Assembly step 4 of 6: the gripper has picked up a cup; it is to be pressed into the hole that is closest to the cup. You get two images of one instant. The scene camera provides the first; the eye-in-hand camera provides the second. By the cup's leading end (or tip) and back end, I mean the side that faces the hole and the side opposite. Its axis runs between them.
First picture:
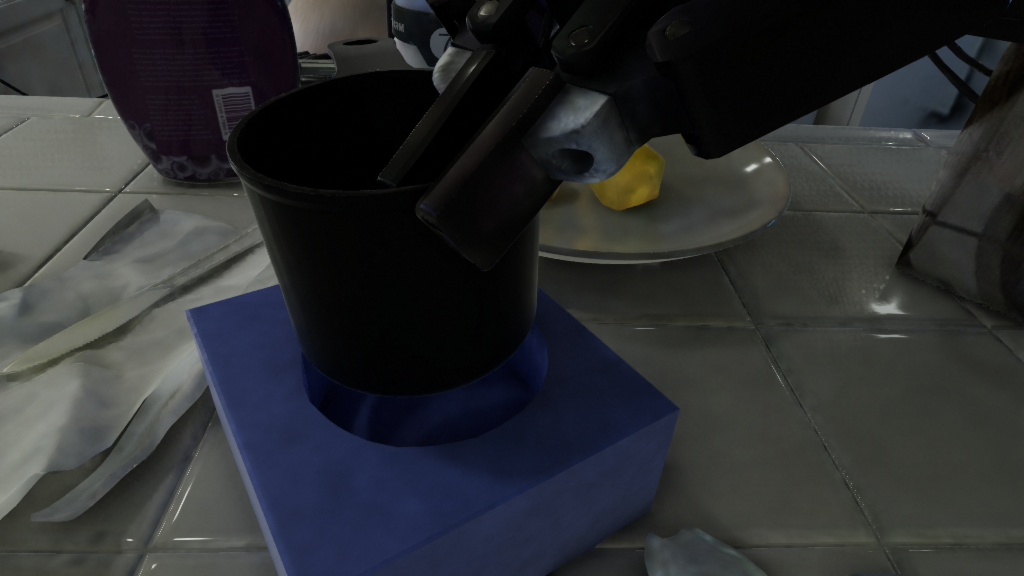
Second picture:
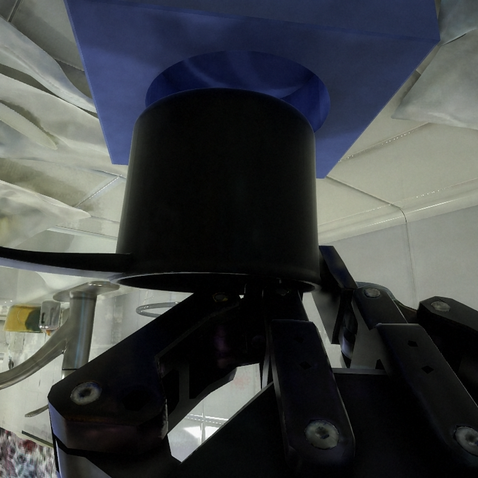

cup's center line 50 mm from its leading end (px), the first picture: (398, 165)

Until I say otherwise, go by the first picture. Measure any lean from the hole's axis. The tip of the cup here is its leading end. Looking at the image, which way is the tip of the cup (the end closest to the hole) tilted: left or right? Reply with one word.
right

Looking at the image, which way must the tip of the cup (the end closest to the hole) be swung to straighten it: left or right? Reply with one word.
left
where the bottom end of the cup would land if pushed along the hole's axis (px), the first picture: (418, 340)
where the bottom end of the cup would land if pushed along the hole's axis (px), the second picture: (224, 112)
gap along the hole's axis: 9 mm
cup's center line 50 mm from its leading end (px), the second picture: (220, 255)
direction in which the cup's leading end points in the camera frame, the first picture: [0.01, 0.80, 0.60]
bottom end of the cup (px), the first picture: (417, 318)

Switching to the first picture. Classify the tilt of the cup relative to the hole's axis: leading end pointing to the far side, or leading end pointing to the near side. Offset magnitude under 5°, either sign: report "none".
none
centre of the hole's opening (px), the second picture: (237, 114)
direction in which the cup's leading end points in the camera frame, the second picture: [0.02, -0.98, 0.22]
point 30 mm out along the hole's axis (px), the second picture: (237, 182)
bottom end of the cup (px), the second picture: (224, 131)
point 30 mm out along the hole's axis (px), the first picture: (422, 268)

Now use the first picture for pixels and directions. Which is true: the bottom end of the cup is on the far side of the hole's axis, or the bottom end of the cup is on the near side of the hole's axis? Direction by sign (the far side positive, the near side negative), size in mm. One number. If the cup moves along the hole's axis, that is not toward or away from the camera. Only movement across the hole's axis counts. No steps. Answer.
5
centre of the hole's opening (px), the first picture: (425, 351)

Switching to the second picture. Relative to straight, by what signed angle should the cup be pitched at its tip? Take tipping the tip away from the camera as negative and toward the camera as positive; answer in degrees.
-3°

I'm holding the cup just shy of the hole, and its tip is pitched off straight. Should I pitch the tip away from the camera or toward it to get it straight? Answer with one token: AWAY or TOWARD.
AWAY
